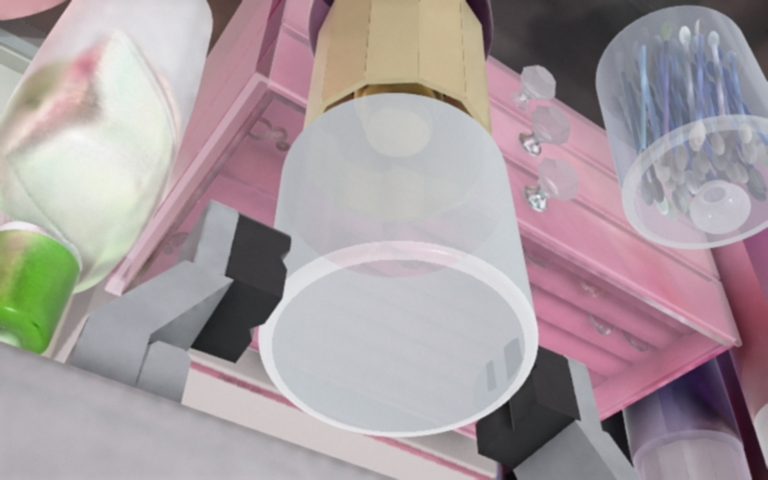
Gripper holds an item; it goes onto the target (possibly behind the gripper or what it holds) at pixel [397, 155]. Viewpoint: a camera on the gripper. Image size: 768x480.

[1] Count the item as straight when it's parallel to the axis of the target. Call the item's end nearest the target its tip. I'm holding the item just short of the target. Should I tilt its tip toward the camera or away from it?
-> Toward the camera.
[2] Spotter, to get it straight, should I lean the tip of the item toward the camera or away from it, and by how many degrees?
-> Toward the camera, 7°
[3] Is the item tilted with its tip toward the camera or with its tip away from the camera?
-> It's tilted 7° with its tip away from the camera.
